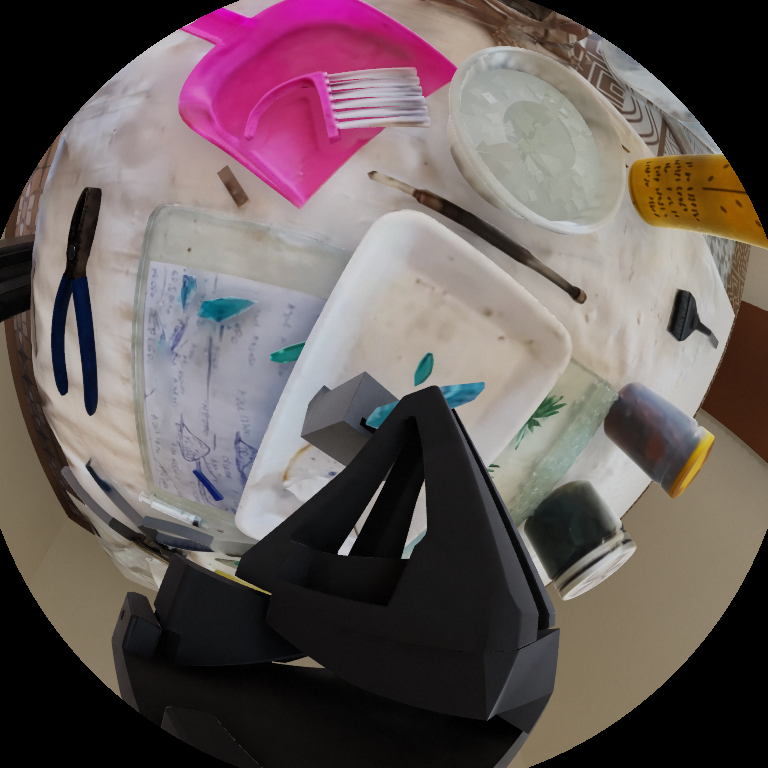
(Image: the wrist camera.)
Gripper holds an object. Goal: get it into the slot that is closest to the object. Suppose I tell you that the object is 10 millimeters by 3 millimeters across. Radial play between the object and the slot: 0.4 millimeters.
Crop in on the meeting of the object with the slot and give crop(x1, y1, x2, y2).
crop(300, 390, 400, 490)
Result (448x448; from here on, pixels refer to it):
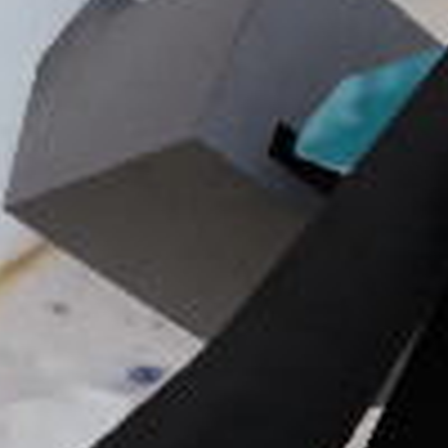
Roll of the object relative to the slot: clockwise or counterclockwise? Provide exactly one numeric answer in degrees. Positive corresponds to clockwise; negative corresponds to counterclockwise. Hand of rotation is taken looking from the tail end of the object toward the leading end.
1.2
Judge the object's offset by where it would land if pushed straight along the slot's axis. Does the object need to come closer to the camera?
No.
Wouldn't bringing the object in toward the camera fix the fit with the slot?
No
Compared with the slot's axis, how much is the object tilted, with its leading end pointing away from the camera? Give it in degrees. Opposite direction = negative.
-10.8
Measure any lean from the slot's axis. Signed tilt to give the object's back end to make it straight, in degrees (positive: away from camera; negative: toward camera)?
-10.8°
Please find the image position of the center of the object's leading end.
(302, 146)
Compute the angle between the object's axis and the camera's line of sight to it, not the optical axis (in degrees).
51.3 degrees
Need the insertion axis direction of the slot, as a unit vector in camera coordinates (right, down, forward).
[-0.66, 0.31, 0.69]
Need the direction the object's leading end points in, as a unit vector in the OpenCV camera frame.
[-0.78, 0.30, 0.55]
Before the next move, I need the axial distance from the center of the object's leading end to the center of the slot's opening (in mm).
1.8 mm
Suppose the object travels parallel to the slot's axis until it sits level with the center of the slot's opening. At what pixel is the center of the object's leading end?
(291, 150)
